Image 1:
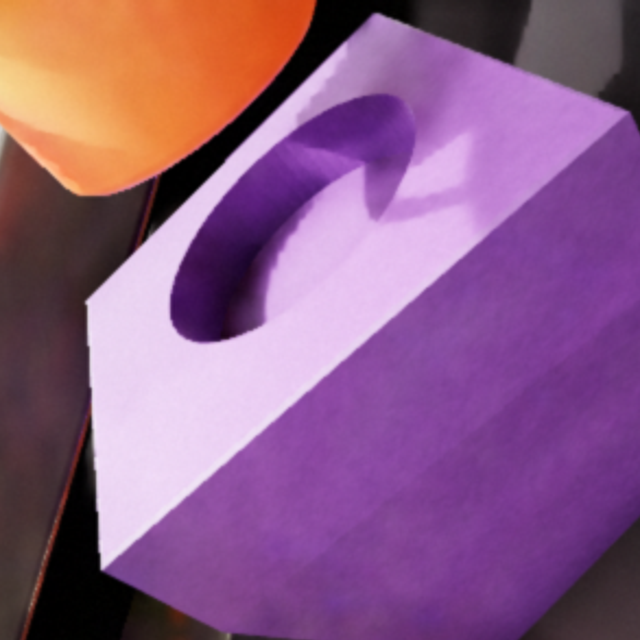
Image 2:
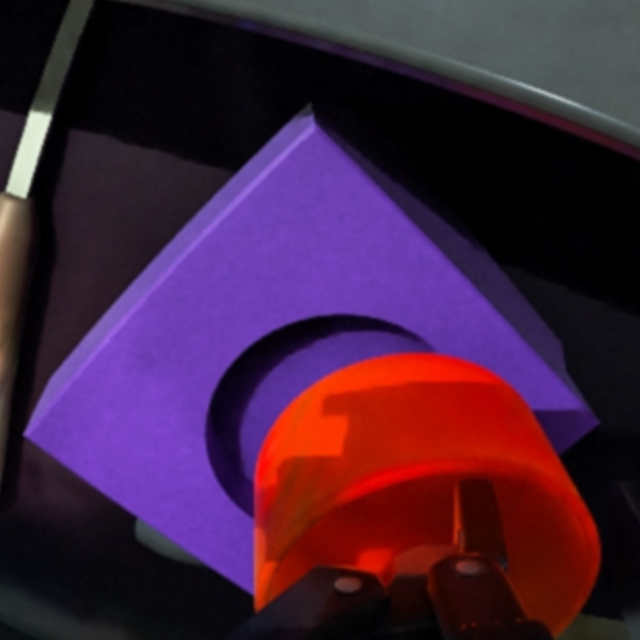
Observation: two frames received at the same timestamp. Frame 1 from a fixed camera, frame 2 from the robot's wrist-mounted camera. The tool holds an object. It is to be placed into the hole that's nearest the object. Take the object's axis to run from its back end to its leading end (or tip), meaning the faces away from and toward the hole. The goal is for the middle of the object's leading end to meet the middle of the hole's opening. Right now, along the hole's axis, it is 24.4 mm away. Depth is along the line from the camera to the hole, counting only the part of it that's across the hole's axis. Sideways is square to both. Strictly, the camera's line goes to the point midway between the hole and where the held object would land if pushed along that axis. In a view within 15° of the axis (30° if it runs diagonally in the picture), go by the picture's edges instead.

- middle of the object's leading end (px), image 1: (189,91)
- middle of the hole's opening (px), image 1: (280,214)
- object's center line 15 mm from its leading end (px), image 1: (133,16)
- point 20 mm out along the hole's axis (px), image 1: (206,135)
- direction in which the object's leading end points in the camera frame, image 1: [0.52, 0.56, 0.64]
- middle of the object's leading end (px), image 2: (398,469)
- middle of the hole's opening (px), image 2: (337,437)
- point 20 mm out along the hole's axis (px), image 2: (344,488)
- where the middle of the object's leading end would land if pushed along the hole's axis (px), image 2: (384,408)
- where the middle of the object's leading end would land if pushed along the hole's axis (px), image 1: (275,185)

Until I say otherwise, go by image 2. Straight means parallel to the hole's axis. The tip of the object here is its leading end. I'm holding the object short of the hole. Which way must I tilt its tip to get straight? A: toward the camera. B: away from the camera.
B

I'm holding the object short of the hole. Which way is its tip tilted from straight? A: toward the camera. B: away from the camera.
A

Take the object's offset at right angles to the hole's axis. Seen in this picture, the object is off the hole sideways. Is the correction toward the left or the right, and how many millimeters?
Toward the left, 11 mm

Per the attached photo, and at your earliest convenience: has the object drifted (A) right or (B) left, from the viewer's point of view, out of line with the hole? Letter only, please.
A

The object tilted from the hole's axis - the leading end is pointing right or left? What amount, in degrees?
left, 1 degree

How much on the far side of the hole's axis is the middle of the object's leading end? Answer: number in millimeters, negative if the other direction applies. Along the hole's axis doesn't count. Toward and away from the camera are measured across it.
-5

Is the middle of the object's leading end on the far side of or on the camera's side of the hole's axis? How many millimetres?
camera's side, 5 mm

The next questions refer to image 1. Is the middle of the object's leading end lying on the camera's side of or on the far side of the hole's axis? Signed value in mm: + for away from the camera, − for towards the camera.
12

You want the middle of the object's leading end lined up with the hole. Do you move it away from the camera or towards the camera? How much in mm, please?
towards, 12 mm
